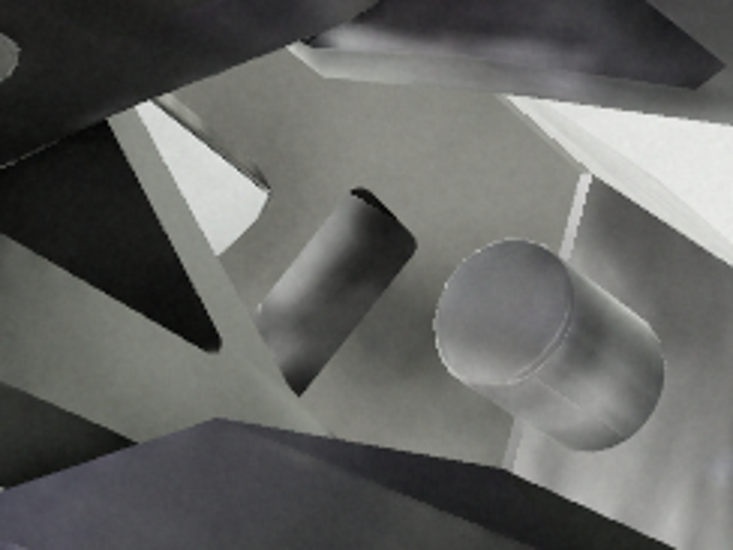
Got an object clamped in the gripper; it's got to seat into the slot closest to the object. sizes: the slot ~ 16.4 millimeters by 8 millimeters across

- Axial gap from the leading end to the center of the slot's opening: 6.6 mm
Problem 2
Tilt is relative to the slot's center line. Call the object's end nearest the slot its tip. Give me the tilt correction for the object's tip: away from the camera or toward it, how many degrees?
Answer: Away from the camera, 3°
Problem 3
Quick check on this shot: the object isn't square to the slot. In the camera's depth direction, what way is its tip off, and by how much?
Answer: Toward the camera, 3°
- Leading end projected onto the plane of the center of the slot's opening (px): [275, 274]
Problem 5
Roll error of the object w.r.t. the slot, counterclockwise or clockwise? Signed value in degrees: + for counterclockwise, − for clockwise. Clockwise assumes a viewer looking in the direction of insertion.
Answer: -9
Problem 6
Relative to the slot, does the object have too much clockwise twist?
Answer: Yes.
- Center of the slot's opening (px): [312, 308]
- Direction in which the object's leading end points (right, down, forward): [0.61, 0.50, 0.61]
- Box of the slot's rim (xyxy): [208, 179, 422, 441]
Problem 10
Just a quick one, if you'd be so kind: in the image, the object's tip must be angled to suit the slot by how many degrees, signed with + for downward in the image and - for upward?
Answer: -7°
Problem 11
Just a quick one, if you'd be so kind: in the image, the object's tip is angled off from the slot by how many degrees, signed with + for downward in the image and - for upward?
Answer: +7°
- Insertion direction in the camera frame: [0.65, 0.39, 0.66]
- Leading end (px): [211, 240]
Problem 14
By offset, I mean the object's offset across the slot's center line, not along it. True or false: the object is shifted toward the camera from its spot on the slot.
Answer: False
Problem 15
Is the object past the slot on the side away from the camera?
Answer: Yes
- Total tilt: 7°
